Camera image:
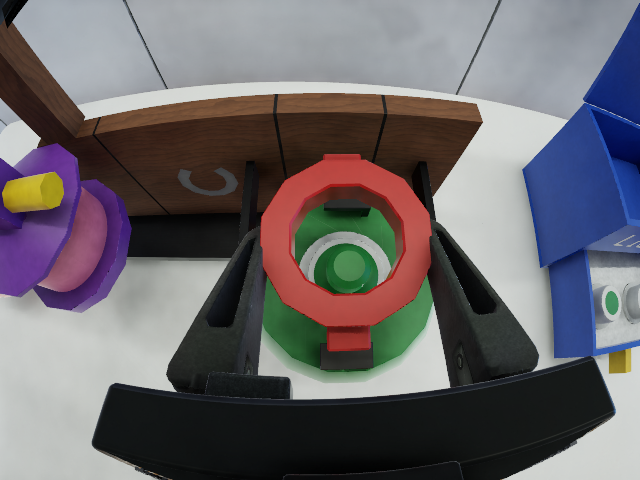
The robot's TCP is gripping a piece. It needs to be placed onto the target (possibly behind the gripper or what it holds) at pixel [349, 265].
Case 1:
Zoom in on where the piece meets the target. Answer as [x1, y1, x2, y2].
[210, 120, 530, 440]
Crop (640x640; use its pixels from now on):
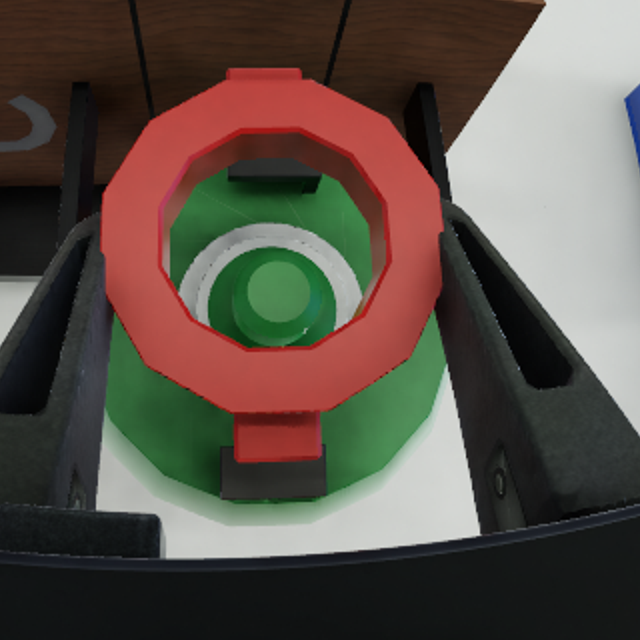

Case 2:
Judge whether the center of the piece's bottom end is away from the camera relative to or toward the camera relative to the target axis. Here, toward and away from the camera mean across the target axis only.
away

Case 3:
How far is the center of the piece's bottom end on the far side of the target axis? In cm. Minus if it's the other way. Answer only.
+0.21

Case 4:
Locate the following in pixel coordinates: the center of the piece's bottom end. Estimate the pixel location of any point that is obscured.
(270, 253)

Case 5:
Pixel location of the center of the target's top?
(279, 291)

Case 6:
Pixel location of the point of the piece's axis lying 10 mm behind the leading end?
(273, 239)

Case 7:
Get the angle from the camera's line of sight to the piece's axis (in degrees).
15°

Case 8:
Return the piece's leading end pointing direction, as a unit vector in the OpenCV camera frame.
[0.02, 0.27, 0.96]

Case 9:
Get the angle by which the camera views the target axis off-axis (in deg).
15°

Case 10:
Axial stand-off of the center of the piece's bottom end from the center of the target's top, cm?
1.71 cm

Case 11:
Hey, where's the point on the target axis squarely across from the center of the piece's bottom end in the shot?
(287, 269)

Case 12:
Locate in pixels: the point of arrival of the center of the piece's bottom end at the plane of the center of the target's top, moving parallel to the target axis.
(264, 277)
